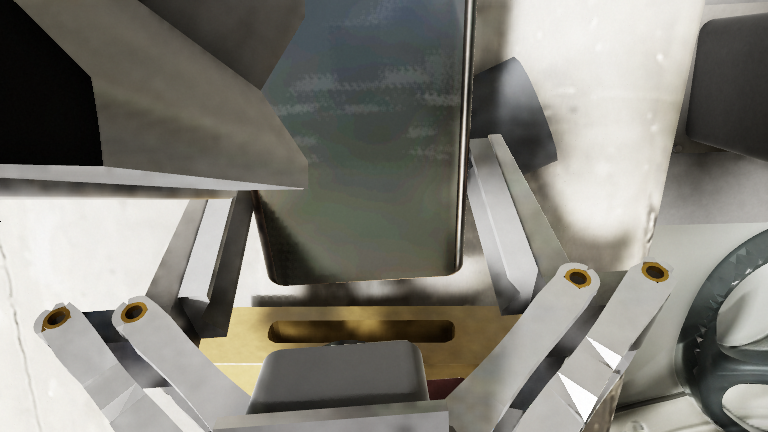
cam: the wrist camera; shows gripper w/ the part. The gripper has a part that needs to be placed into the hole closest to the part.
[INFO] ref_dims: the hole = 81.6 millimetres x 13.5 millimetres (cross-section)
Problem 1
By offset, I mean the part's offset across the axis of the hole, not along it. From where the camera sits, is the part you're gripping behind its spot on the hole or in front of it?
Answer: Behind

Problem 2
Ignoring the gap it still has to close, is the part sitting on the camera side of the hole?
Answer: No

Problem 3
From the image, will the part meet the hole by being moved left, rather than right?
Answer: Yes

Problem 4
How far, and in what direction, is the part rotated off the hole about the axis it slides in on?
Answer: 5 degrees counterclockwise

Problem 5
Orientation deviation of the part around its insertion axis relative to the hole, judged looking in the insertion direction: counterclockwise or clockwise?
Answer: counterclockwise

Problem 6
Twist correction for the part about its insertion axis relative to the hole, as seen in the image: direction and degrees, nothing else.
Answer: clockwise 5°
